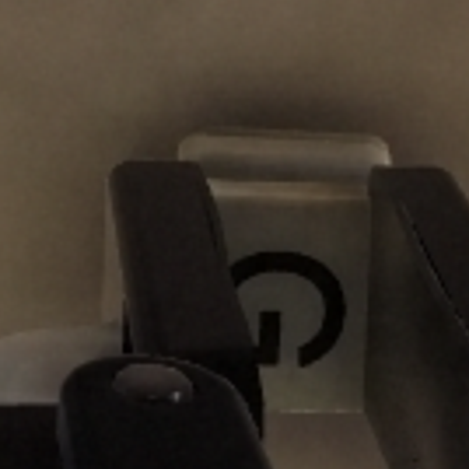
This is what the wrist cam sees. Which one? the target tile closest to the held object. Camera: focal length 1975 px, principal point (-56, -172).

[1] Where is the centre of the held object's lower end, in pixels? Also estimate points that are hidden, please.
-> (262, 285)
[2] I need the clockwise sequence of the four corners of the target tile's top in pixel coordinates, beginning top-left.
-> (180, 153), (396, 164), (378, 358), (168, 346)
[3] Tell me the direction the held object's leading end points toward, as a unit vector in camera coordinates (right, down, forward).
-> [0.00, -0.15, 0.99]
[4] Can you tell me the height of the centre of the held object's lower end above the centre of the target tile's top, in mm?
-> 8
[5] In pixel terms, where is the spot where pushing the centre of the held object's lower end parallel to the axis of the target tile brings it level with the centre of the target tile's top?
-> (254, 245)
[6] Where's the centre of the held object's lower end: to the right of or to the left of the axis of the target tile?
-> left
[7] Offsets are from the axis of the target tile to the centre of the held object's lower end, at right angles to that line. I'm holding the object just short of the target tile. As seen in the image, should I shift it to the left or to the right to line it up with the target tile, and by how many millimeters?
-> To the right, 2 mm
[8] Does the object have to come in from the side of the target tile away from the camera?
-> No
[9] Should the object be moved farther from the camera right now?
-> Yes
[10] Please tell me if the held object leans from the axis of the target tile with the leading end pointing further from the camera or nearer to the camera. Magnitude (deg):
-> 5° further
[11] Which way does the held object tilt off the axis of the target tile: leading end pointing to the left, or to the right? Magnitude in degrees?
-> 5° left
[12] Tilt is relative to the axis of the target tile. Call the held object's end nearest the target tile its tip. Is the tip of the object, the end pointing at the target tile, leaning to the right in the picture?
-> No
